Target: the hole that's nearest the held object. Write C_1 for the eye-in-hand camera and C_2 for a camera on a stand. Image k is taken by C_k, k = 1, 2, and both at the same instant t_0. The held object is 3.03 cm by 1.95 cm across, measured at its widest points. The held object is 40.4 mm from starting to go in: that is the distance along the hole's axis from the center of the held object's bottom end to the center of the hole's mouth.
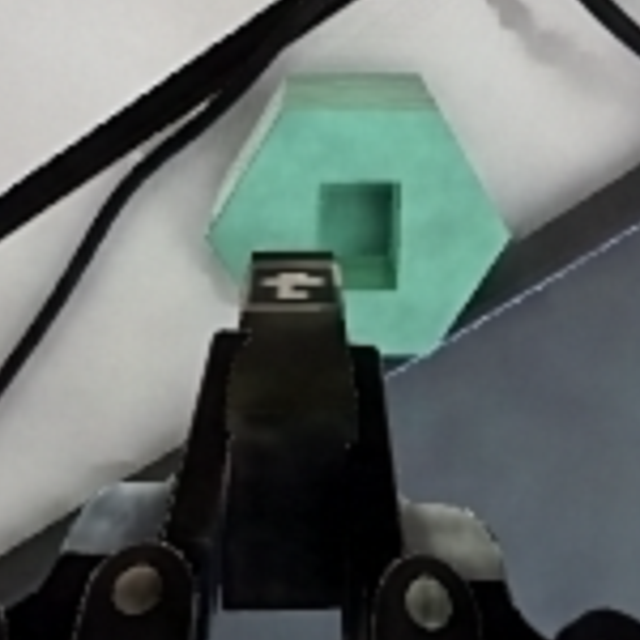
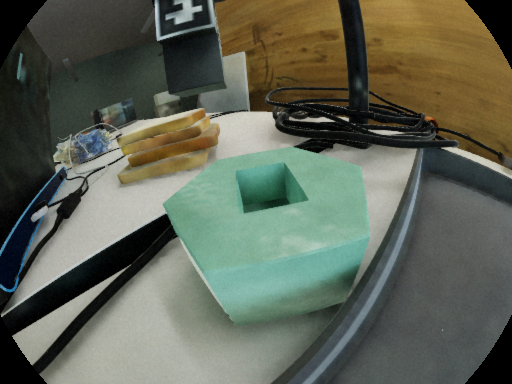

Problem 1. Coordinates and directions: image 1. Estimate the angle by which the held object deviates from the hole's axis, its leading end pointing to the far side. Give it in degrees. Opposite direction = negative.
6
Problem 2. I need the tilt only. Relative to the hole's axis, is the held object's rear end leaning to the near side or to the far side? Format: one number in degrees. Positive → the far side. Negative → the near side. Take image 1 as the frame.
-6
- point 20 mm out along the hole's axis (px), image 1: [363, 274]
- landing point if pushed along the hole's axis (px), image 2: [221, 182]
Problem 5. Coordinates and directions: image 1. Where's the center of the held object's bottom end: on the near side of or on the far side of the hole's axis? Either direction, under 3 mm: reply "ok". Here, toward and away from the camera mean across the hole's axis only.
near side
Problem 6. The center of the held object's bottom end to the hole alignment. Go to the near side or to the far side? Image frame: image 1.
far side
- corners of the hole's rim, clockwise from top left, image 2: [235, 171], [284, 162], [309, 200], [238, 214]
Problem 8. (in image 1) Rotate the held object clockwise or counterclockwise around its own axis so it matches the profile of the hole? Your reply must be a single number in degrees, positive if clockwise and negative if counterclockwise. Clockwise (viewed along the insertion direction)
-1
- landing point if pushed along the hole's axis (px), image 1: [296, 212]
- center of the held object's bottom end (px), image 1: [292, 291]
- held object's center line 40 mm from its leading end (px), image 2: [189, 4]
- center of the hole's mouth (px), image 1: [358, 237]
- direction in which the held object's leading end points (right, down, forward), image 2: [0.13, 0.90, 0.41]
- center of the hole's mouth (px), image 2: [266, 183]
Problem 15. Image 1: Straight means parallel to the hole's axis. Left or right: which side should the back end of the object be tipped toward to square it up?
Left
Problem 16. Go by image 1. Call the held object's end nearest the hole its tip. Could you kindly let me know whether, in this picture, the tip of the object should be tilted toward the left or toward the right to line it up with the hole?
The tip should be tilted toward the right.
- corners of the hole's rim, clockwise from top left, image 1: [318, 181], [401, 181], [398, 291], [317, 291]
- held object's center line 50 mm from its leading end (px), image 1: [290, 432]
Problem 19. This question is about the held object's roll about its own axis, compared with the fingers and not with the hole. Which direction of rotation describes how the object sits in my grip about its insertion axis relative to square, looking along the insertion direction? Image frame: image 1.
Counterclockwise
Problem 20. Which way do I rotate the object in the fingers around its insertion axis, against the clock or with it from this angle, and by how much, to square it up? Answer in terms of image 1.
With the clock, 3°
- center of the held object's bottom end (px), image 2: [200, 90]
